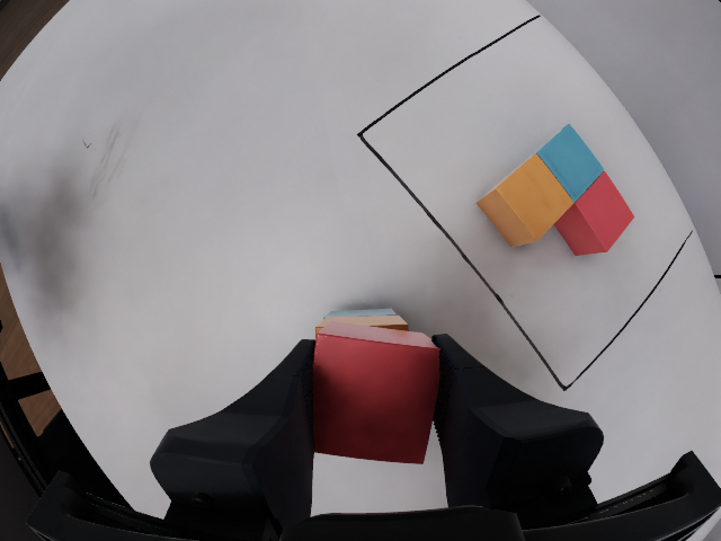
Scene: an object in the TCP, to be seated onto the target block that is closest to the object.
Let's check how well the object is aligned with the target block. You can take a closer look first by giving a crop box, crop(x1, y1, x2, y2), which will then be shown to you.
crop(280, 300, 470, 490)
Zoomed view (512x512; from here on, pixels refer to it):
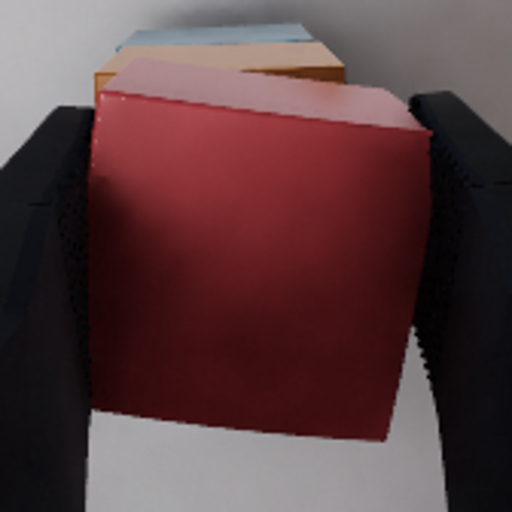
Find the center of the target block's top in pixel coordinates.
(222, 191)
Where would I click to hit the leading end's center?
(243, 197)
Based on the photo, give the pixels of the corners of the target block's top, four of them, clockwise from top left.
(90, 71), (347, 64), (348, 302), (102, 307)
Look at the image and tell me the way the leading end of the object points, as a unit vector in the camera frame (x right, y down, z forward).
[0.01, 0.05, 1.00]
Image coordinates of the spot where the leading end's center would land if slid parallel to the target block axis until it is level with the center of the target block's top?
(243, 192)
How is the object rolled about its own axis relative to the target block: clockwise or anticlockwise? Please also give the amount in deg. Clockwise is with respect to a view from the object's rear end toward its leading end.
Clockwise, 9.5°
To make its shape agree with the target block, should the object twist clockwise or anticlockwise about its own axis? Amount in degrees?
Anticlockwise, 9.5°
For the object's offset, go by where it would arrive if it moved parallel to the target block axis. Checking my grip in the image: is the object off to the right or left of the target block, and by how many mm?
Right, 3.3 mm
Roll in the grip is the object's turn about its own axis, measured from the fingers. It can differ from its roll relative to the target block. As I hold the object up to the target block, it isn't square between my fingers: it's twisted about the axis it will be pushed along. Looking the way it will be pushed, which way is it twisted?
Clockwise
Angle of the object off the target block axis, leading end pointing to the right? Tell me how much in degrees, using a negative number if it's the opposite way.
-0.2
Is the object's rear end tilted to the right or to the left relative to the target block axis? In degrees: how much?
Right, 0.2°
